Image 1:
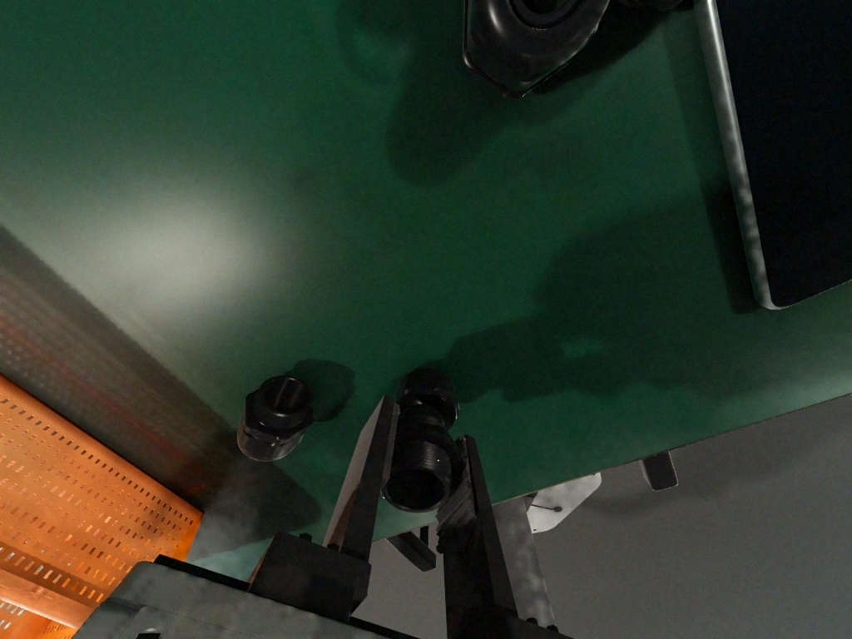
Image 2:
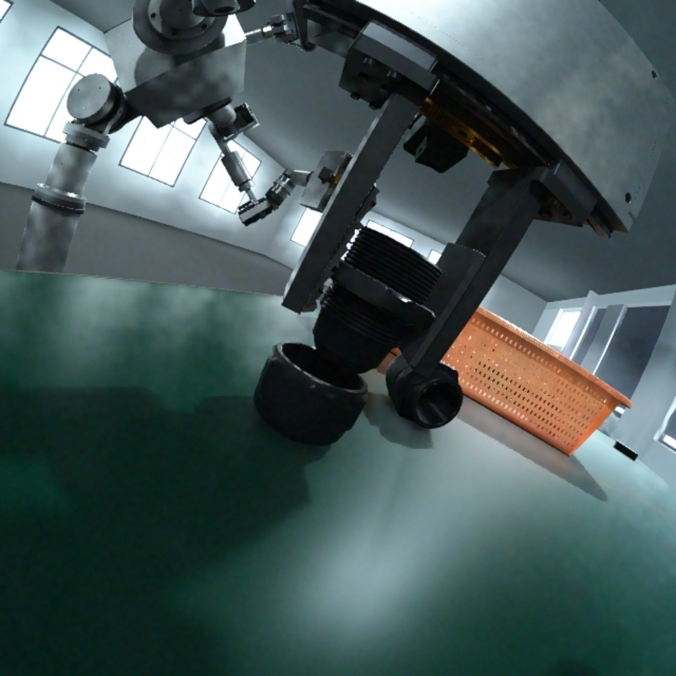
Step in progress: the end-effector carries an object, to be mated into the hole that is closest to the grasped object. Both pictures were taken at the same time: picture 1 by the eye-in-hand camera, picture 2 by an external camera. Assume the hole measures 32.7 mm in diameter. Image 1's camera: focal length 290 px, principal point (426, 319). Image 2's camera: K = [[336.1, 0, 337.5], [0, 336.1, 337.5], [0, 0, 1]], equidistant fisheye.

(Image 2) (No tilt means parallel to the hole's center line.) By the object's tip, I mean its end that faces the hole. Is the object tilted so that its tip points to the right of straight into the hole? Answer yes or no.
no

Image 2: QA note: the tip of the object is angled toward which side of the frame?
Left

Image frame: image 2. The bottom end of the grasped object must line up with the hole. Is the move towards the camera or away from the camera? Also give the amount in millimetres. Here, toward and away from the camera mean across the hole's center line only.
Away, 0.4 mm

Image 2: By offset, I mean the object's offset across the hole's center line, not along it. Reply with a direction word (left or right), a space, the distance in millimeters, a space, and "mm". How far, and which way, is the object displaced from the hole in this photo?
right 4.3 mm
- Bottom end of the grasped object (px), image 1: (420, 417)
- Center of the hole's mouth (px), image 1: (425, 415)
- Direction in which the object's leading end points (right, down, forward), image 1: [0.03, -0.41, 0.91]
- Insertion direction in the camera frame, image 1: [0.03, -0.46, 0.89]
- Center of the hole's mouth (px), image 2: (323, 365)
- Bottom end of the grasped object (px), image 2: (339, 358)
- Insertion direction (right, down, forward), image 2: [-0.44, 0.88, 0.19]
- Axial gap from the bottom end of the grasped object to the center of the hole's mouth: 5.3 mm
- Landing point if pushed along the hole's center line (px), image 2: (333, 370)
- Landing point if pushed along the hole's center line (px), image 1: (421, 411)
